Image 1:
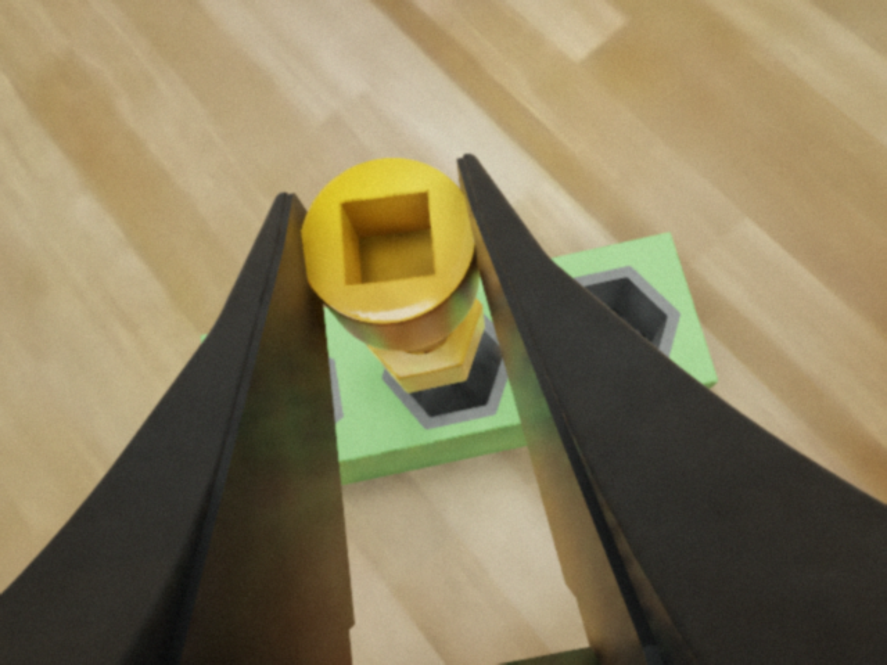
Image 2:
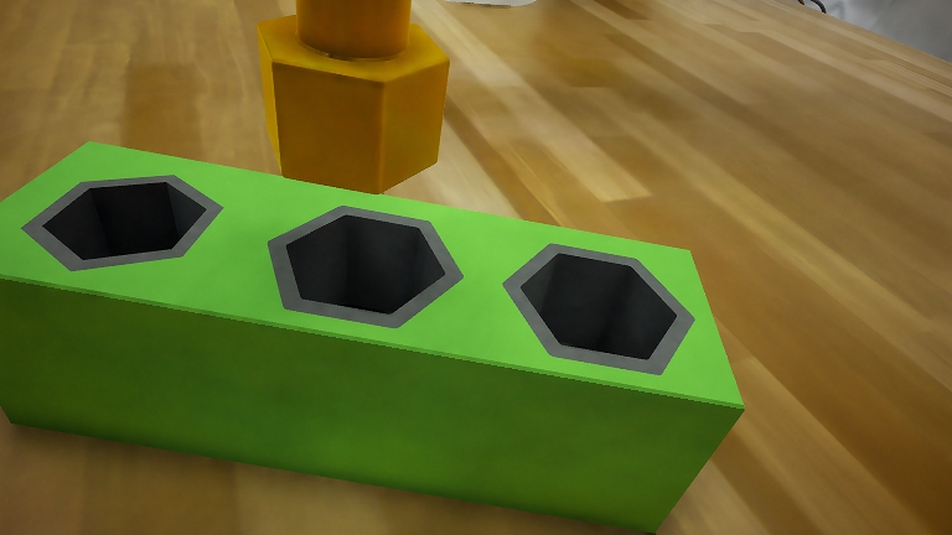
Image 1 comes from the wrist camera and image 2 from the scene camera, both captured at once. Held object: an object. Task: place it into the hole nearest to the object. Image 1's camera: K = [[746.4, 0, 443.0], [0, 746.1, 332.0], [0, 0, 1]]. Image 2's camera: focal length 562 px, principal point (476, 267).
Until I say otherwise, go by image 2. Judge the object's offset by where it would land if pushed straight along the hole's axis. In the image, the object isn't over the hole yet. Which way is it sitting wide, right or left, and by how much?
Left, 2.8 mm
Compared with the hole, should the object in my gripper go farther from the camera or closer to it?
It should go closer to the camera.
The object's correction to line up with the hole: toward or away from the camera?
Toward
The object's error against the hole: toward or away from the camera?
Away
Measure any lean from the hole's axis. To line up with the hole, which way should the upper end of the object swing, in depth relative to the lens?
Away from the lens
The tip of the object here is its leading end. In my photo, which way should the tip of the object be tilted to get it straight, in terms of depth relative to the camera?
Toward the camera
